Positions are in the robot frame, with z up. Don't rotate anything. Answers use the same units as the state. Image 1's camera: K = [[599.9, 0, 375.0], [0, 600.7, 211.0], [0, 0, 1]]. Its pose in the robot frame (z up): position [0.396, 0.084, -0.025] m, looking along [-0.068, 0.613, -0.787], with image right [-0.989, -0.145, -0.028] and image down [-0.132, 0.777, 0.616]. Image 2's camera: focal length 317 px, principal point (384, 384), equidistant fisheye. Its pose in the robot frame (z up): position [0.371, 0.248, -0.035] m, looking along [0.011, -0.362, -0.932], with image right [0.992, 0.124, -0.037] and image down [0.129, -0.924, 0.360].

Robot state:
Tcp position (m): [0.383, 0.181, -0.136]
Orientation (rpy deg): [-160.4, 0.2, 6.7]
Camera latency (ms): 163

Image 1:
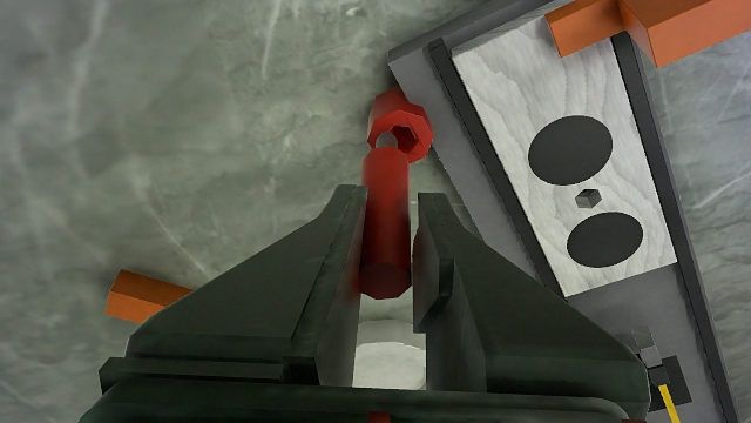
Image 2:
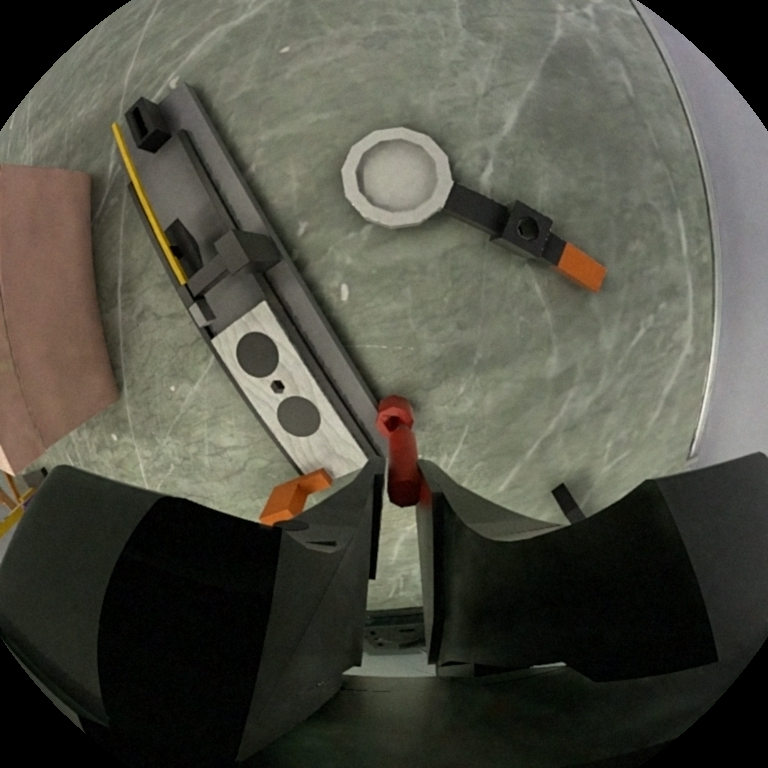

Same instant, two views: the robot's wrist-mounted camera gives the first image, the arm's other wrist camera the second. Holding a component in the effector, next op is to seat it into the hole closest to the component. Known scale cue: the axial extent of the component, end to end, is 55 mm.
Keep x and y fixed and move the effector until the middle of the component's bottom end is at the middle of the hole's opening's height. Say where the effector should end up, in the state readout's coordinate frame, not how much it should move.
[0.383, 0.181, -0.137]

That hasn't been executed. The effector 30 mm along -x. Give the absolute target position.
[0.353, 0.181, -0.136]
